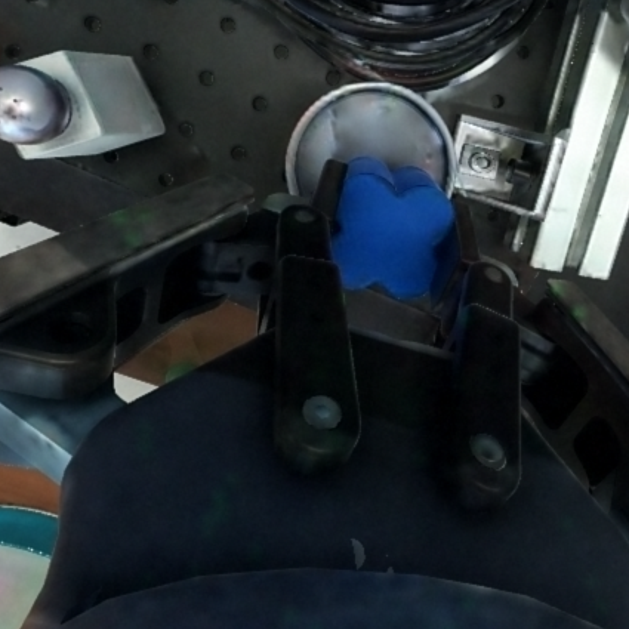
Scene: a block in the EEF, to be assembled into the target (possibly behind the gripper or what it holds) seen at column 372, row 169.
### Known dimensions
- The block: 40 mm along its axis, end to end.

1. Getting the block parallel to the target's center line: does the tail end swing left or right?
right
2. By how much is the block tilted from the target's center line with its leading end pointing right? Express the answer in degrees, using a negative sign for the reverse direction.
2.9
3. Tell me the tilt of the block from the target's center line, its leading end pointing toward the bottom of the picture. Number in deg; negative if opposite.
-0.8
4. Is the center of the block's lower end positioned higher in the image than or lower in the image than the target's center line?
lower
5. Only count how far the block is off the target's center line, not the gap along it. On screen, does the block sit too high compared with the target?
No
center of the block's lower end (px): (382, 208)
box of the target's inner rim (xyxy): [295, 90, 447, 242]
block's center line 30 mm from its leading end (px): (386, 229)
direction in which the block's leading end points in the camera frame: [-0.06, -0.26, 0.96]
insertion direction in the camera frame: [-0.12, -0.24, 0.96]
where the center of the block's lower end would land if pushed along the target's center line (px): (381, 207)
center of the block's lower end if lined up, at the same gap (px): (373, 170)
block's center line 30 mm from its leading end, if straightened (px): (390, 228)
